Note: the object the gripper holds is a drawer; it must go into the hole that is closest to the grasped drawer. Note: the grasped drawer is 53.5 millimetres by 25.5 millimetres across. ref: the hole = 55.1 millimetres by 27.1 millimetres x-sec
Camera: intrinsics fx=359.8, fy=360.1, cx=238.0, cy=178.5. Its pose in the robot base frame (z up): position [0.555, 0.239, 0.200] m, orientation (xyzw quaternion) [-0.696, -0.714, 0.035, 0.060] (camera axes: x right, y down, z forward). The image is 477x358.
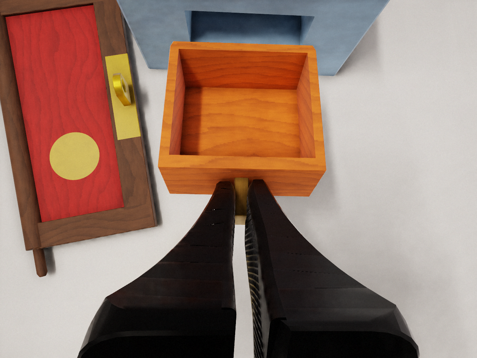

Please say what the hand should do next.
Tilt the drawer's tail end 14° away from the camera, pivoting on its leading end. Shift the drawer 2 mm right and 17 mm away from the camera. Then guide it straight in.

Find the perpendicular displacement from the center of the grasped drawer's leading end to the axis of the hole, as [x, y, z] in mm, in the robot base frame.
[0.0, 2.9, -17.3]

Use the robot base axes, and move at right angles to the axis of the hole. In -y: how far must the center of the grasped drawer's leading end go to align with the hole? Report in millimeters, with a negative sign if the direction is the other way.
-3

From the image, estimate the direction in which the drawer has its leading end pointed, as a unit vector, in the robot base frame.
[-0.97, 0.00, -0.24]

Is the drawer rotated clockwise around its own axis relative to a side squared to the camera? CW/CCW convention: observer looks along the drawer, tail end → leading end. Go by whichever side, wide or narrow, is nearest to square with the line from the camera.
yes

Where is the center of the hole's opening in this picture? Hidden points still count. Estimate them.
(247, 30)

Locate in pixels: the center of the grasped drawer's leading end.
(242, 64)

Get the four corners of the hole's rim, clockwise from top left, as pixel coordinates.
(184, 10), (314, 16), (301, 47), (190, 43)

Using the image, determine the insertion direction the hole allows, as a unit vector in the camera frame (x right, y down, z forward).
[0.02, -0.99, 0.14]

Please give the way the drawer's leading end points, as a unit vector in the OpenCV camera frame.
[0.01, -0.93, 0.37]

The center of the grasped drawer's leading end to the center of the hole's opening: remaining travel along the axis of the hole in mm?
25 mm

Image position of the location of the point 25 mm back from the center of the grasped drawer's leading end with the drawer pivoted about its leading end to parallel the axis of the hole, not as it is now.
(240, 124)

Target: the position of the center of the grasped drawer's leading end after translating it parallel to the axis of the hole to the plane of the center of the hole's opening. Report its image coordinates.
(243, 7)
